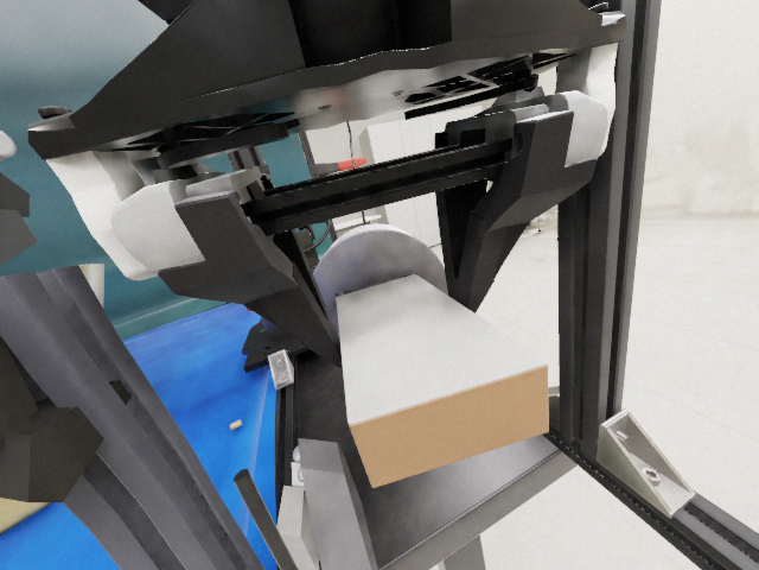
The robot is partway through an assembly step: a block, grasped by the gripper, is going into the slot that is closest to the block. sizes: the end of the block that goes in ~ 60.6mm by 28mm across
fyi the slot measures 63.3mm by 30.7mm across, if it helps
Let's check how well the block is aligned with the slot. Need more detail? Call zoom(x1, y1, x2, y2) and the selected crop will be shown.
zoom(280, 200, 610, 530)
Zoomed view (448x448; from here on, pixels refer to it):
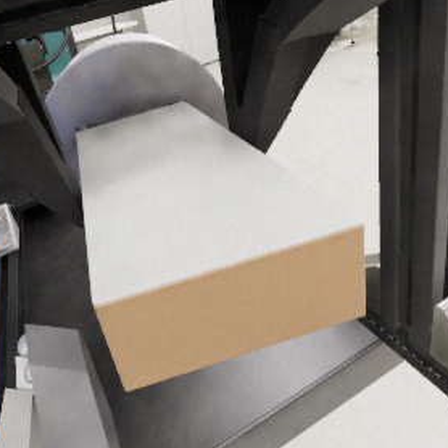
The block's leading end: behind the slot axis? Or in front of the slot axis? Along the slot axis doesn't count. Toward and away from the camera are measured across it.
in front
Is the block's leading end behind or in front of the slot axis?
in front
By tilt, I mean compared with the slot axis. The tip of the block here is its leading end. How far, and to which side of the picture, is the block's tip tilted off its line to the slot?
7° to the left
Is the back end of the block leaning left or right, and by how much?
Right, 7°
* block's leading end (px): (137, 139)
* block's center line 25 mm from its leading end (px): (147, 158)
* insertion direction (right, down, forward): [-0.07, -0.32, 0.94]
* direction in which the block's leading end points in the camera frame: [-0.19, -0.28, 0.94]
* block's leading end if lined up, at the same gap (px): (137, 142)
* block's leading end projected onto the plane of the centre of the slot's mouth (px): (136, 136)
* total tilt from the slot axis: 7 deg
